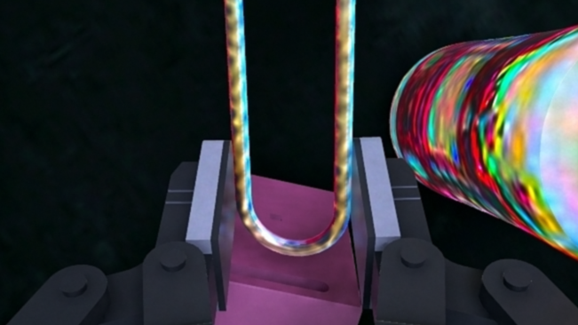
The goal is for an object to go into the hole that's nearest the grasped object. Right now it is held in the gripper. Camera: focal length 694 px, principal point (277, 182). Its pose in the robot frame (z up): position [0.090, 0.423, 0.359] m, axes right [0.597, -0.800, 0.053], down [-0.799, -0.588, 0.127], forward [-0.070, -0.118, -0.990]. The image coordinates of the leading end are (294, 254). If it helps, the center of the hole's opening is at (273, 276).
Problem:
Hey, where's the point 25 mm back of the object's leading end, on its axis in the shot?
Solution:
(290, 167)

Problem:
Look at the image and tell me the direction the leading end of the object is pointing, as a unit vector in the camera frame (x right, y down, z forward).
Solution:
[0.05, 0.91, 0.41]

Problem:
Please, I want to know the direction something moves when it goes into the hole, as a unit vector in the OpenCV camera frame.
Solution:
[-0.22, 0.89, 0.39]

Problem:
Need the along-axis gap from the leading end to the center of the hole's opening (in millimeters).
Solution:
9.7

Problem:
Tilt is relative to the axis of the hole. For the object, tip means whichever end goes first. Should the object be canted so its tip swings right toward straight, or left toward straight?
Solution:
Left

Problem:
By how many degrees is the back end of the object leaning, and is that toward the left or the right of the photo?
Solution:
16°, toward the left.

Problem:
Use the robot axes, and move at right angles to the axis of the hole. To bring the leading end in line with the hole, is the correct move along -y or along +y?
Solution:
+y

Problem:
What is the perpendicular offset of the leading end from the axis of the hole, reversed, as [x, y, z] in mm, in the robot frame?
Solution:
[-0.6, 3.6, -3.2]

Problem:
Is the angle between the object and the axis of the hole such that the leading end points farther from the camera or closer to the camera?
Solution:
Farther

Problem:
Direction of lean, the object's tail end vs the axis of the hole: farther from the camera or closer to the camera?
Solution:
Closer

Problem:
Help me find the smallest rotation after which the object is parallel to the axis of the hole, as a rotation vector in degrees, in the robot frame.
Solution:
[4, 3, -15]

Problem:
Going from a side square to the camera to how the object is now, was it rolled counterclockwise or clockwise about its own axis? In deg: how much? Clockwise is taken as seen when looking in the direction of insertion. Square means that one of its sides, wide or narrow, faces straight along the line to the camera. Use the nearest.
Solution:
15 degrees clockwise

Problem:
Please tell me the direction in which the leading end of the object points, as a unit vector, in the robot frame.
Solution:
[-0.72, -0.63, -0.29]

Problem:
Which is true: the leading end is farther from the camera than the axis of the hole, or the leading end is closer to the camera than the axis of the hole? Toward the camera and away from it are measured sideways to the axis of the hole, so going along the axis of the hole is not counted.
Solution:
Closer

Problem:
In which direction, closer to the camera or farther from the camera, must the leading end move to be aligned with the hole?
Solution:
Farther

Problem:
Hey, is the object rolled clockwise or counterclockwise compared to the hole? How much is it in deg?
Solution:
13 degrees clockwise

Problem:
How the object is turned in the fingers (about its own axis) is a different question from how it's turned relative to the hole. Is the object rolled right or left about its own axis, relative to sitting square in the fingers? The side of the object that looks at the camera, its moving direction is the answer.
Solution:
Left
